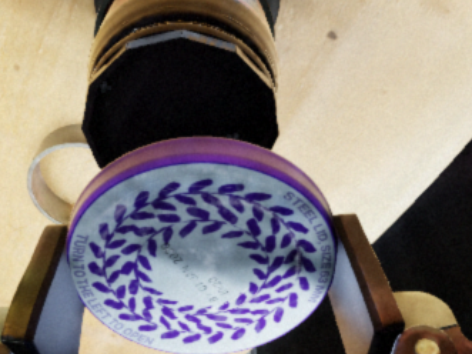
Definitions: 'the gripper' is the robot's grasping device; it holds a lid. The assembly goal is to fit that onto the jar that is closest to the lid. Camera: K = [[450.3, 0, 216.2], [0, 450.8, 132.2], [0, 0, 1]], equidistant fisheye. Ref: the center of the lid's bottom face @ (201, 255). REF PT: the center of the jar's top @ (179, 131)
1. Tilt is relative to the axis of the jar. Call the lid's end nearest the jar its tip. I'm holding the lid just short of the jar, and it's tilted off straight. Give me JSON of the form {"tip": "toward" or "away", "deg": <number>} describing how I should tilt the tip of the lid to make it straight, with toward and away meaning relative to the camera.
{"tip": "toward", "deg": 7}
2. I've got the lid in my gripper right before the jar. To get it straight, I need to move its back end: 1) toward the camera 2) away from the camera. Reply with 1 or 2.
2
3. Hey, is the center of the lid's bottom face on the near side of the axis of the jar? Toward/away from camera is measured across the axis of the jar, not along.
No
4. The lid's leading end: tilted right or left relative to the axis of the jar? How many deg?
0°
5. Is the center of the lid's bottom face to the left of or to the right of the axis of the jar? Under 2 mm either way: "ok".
Right
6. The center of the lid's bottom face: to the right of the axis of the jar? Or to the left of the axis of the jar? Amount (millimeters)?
Right, 6.8 mm
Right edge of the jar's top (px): (278, 134)
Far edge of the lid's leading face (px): (198, 336)
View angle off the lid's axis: 42°
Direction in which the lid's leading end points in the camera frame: [-0.03, -0.45, 0.89]
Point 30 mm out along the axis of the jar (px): (175, 199)
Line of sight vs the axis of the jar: 34°
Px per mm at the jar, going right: 3.3
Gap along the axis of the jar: 39.6 mm
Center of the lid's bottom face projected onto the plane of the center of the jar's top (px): (201, 158)
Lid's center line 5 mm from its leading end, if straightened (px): (202, 271)
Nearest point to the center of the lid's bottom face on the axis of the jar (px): (174, 227)
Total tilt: 7°
